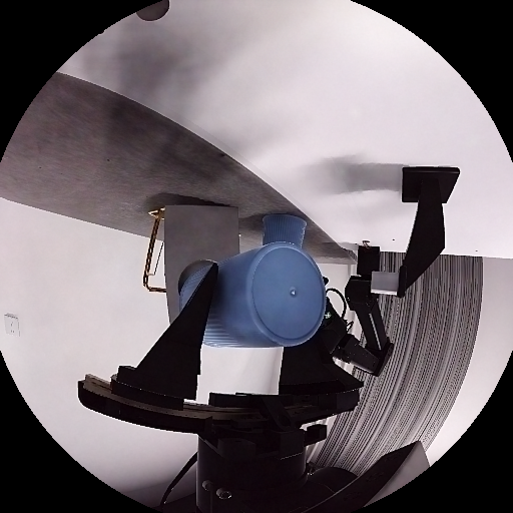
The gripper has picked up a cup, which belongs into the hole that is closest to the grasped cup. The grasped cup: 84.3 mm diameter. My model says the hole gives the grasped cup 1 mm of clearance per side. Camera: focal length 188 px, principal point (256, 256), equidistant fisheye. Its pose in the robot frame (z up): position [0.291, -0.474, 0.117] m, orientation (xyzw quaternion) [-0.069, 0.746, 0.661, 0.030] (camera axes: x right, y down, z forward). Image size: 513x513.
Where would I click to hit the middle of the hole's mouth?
(205, 287)
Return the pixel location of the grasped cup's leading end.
(220, 305)
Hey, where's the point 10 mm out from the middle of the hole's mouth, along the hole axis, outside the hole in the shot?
(206, 287)
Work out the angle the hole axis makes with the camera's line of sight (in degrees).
11°
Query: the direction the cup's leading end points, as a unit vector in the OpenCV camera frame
[-0.52, 0.29, 0.80]
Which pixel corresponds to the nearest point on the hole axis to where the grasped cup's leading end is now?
(224, 297)
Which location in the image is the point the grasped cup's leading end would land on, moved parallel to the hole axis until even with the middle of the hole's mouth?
(203, 292)
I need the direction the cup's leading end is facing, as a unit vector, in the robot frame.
[0.43, 0.86, 0.26]
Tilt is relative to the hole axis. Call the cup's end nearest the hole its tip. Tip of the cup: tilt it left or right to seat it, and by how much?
Right by 7°
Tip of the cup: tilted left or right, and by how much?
Left by 7°
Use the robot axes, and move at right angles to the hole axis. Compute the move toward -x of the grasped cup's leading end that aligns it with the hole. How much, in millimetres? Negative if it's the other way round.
2.5
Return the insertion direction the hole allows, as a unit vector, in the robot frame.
[0.37, 0.93, 0.00]
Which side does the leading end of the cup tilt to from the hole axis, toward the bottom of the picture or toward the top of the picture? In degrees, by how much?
Down, 14°
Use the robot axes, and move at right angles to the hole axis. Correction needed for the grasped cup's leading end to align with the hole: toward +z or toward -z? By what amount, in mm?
-z, 8.3 mm
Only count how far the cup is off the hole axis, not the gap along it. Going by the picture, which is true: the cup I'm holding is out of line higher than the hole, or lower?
lower
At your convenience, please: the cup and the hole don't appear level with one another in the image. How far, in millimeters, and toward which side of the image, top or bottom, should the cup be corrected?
Toward the top, 7.8 mm
